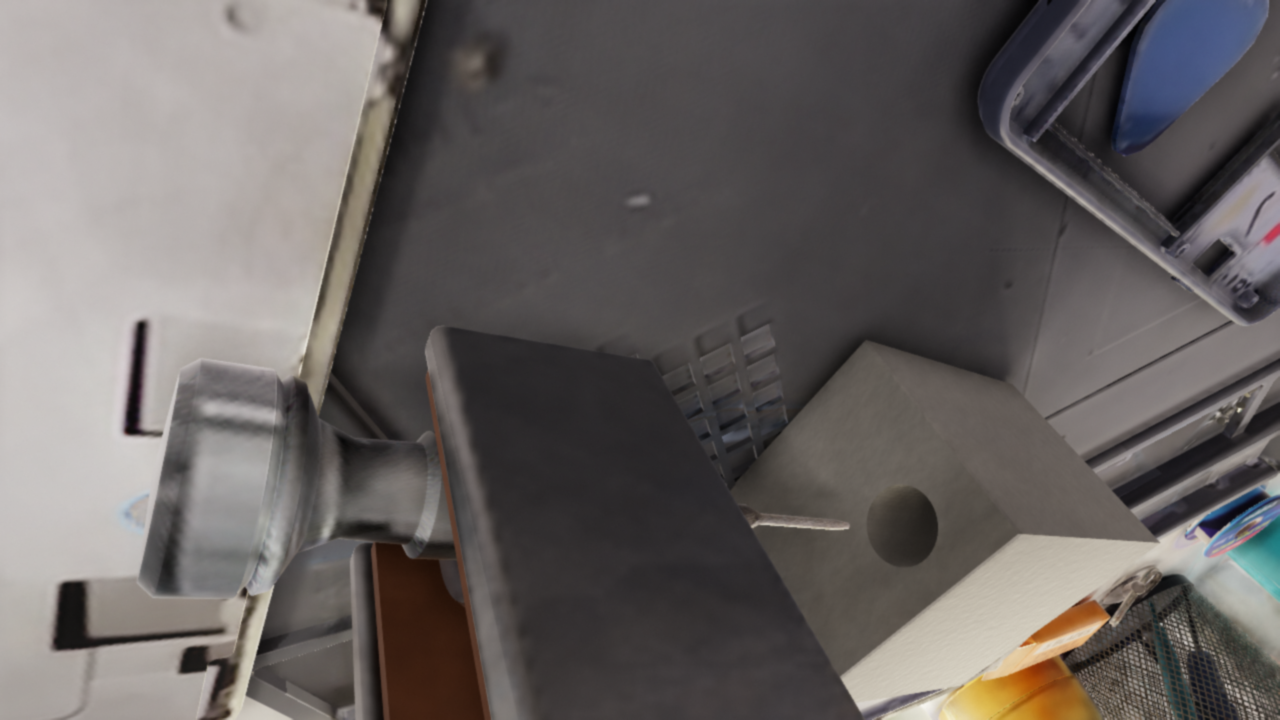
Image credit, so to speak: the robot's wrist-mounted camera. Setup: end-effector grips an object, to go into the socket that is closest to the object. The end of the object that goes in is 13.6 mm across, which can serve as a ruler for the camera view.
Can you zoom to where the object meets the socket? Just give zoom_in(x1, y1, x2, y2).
zoom_in(660, 330, 1050, 720)
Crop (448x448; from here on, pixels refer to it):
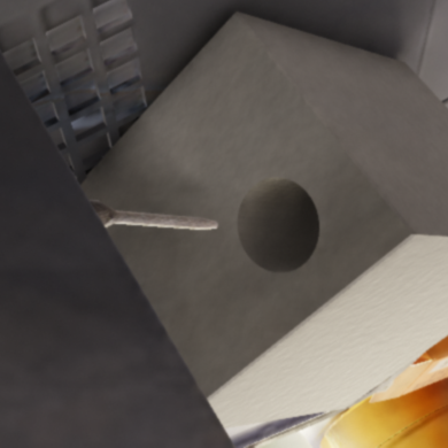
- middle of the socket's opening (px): (276, 224)
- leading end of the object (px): (216, 224)
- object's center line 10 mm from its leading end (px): (162, 220)
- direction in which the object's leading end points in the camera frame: [0.84, 0.17, 0.51]
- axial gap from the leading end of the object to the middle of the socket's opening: 21.4 mm
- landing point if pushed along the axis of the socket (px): (304, 230)

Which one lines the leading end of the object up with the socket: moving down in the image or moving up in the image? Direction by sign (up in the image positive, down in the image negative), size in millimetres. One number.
0.6

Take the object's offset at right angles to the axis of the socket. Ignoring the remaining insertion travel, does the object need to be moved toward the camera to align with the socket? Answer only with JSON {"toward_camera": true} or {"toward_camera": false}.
{"toward_camera": false}

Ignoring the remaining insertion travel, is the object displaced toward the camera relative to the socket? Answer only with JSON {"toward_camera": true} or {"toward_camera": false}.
{"toward_camera": true}

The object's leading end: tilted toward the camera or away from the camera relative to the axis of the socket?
toward
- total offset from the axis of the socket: 4.7 mm
